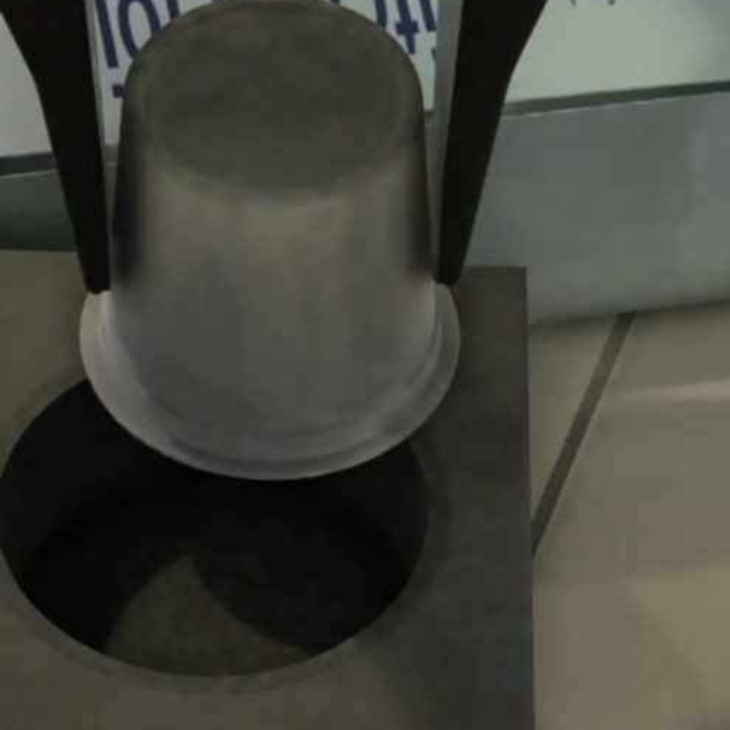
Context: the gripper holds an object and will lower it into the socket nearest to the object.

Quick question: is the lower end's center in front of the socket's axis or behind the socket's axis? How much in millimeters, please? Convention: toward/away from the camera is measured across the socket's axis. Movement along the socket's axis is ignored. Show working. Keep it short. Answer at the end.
Lower end at (270, 334), socket at (213, 505)
Gap along the axis ≈ 0.6 mm
Pushed straight in, it lands at (270, 337)
Its miss has a component of 168.2 px away from the viewer
Scale that way ≈ 5.61 px/mm
Offset = 168.2 / 5.61 = 30.0 mm
Answer: Behind, 30.0 mm

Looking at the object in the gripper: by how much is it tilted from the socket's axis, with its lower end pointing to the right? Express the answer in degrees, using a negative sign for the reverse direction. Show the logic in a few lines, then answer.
Lower end at (270, 334)
30 mm back along its center line: (272, 181)
If it were straight, that would be at (272, 178)
The difference has a component of 0.5 px to the right
At about 7.71 px/mm, that's 0.5 / 7.71 = 0.1 mm
Its upper end leans asin(0.1 / 30) = 0° that way
Answer: 0

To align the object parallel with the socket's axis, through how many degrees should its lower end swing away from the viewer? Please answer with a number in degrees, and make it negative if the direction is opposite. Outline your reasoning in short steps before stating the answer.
Lower end at (270, 334)
30 mm back along its center line: (272, 181)
If it were straight, that would be at (272, 178)
The difference has a component of 2.6 px toward the viewer
At about 5.44 px/mm, that's 2.6 / 5.44 = 0.5 mm
Its upper end leans asin(0.5 / 30) = 1° that way, so its lower end points away from the viewer
Answer: -1

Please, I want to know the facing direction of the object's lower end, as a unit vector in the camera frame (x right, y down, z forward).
[-0.07, 0.64, 0.76]

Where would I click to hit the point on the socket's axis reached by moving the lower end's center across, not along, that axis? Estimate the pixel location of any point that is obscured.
(213, 503)

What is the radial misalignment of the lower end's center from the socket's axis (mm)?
30.9 mm
